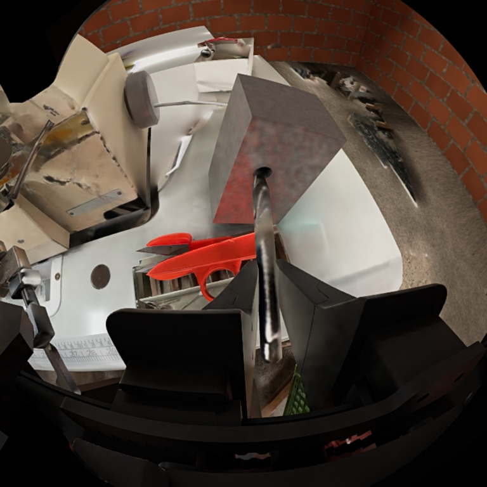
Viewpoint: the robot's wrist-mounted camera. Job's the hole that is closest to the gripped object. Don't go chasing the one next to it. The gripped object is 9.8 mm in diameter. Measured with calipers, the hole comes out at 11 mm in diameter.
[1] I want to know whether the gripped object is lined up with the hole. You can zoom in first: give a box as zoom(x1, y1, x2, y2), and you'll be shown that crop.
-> zoom(200, 120, 300, 220)
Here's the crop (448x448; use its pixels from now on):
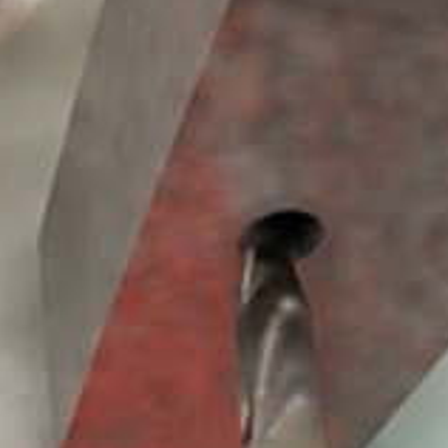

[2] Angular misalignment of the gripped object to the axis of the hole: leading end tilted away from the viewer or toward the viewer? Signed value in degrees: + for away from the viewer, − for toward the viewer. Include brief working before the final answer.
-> Leading end at [266, 255]
20 mm back along its center line: [278, 382]
If it were straight, that would be at [296, 378]
The difference has a component of 1.0 px away from the viewer
At about 4.3 px/mm, that's 1.0 / 4.3 = 0.2 mm
Its tail end leans asin(0.2 / 20) = 1° that way, so its leading end points toward the viewer
Final answer: -1

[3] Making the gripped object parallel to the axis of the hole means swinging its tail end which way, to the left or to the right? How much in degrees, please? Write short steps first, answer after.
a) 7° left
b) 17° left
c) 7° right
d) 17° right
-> Leading end at [266, 255]
20 mm back along its center line: [278, 382]
If it were straight, that would be at [296, 378]
The difference has a component of 18.6 px to the left
At about 8.14 px/mm, that's 18.6 / 8.14 = 2.3 mm
Its tail end leans asin(2.3 / 20) = 7° that way, so its leading end points to the right
Final answer: c
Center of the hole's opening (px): [283, 238]
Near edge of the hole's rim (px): [277, 211]
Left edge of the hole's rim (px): [243, 247]
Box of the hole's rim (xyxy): [243, 210, 324, 264]
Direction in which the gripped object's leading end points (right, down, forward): [-0.03, -0.93, 0.36]
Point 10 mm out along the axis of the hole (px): [298, 295]
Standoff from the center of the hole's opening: 2.3 mm
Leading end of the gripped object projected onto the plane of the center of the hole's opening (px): [263, 242]
